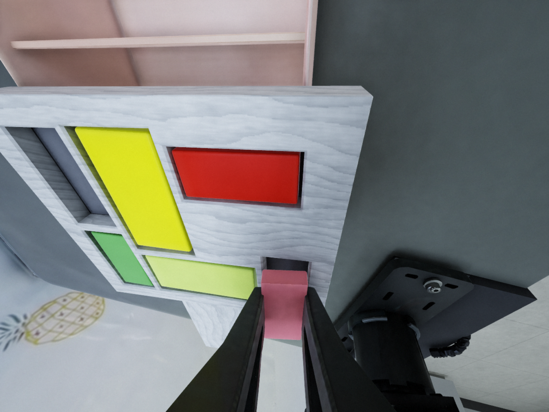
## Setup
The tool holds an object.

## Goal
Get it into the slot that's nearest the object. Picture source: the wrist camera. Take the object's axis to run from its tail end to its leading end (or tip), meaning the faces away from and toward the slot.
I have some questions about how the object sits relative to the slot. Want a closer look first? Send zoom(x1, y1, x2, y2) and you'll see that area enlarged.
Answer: zoom(230, 240, 340, 350)
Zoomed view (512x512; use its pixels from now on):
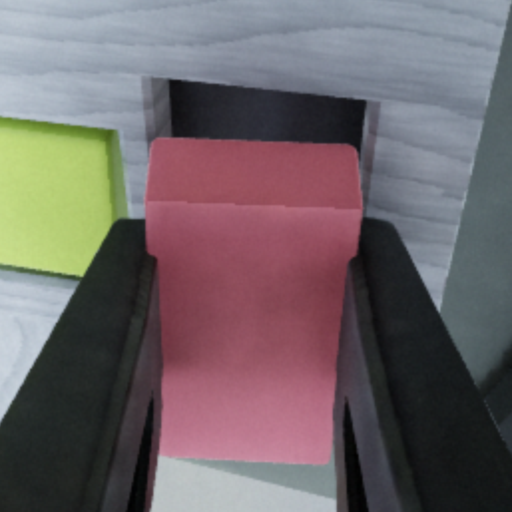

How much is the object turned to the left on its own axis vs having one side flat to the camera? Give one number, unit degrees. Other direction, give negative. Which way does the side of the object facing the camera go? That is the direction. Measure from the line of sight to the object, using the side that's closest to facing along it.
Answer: -1

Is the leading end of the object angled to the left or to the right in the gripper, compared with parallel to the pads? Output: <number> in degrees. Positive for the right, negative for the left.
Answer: 0

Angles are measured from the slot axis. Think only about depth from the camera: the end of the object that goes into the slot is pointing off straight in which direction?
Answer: Away from the camera

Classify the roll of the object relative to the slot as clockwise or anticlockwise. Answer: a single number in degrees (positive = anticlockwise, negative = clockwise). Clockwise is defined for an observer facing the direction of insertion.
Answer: -1

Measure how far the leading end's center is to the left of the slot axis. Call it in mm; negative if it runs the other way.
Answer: +0.2

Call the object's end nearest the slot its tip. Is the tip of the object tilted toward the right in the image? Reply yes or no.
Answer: no

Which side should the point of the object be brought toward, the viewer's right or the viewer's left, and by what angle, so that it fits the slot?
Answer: The viewer's right, 6°

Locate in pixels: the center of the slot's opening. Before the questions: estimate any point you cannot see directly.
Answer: (256, 228)

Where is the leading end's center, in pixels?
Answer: (248, 279)

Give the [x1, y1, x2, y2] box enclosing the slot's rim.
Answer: [144, 78, 376, 347]

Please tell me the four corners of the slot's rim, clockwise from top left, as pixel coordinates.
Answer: (144, 78), (376, 103), (345, 347), (166, 321)

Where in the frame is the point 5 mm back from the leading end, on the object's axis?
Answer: (247, 325)

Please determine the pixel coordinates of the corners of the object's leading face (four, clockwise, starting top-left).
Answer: (151, 132), (357, 140), (326, 398), (162, 390)

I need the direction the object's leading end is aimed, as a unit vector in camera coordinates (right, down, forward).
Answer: [0.05, -0.53, 0.85]

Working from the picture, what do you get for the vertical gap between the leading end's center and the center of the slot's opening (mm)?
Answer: 6.0

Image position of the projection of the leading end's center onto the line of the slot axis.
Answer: (250, 280)

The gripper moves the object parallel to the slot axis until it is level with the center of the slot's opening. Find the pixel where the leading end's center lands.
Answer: (255, 227)

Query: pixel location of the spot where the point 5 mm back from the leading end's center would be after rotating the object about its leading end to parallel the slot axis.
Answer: (242, 327)

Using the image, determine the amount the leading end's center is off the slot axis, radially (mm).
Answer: 0.2
